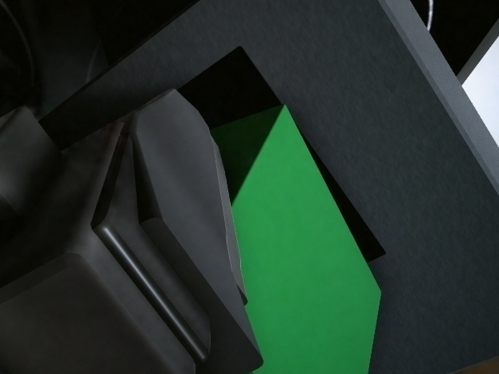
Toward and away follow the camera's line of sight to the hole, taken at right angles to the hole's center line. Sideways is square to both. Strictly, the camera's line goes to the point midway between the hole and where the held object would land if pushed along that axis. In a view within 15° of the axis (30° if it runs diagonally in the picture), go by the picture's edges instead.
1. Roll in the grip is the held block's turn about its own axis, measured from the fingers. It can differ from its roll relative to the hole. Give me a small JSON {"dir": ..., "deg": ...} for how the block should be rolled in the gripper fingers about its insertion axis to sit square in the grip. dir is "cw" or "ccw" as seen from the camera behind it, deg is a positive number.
{"dir": "ccw", "deg": 2}
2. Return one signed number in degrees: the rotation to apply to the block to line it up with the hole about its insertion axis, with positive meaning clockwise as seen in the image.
-10
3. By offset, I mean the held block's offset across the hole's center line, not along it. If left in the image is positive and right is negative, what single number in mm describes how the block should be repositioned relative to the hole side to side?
+5.2 mm
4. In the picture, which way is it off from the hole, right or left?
right
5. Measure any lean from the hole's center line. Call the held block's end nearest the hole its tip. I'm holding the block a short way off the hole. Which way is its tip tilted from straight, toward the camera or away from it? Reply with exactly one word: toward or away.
toward
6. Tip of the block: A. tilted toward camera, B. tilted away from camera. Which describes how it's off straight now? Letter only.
A
